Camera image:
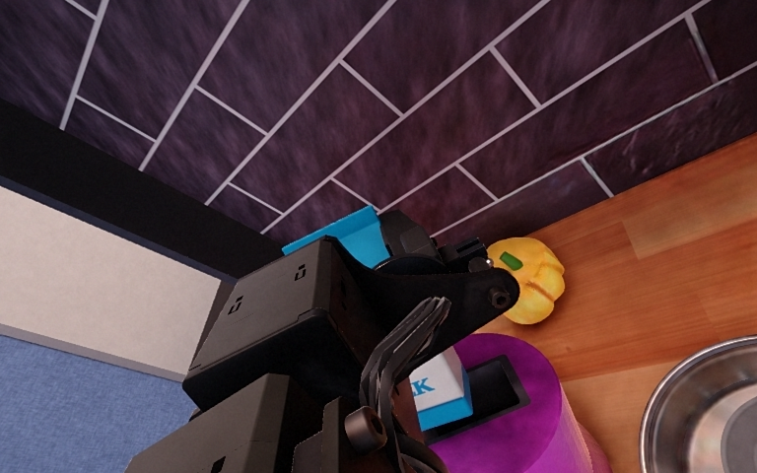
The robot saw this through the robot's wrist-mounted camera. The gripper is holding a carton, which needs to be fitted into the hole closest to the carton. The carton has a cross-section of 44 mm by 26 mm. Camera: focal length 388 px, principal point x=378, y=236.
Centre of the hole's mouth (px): x=463, y=398
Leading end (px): x=425, y=410
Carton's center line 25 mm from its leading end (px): x=401, y=365
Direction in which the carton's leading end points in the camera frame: [0.46, 0.87, 0.18]
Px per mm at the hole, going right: 2.2
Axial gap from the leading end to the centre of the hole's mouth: 0.005 m
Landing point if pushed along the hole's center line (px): x=430, y=417
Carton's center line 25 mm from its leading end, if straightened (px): x=402, y=371

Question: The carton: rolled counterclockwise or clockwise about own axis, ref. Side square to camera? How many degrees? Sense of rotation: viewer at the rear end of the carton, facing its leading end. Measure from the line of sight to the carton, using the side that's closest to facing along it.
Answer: 21° clockwise

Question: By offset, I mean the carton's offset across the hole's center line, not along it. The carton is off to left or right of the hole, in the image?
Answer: Left

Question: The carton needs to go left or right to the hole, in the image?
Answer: Right

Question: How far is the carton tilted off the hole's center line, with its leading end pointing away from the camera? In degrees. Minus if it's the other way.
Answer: -11

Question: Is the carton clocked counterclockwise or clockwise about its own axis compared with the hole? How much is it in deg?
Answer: 7° clockwise

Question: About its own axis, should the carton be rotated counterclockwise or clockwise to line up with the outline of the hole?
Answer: Counterclockwise

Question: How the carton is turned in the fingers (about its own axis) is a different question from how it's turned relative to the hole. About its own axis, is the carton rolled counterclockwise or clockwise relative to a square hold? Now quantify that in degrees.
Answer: 9° clockwise
